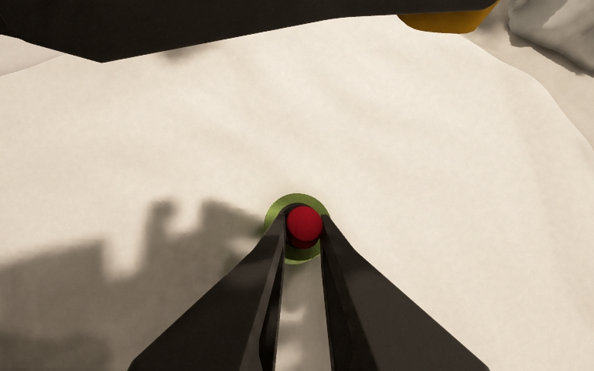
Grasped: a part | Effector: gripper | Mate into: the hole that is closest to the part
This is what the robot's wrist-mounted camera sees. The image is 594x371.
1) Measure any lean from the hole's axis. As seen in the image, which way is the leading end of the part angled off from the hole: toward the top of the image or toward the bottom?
top
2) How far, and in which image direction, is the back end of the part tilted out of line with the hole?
2° to the left
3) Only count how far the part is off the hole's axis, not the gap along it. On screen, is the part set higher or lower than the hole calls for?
lower
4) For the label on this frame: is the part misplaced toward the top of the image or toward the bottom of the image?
Bottom
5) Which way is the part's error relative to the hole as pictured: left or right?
Right
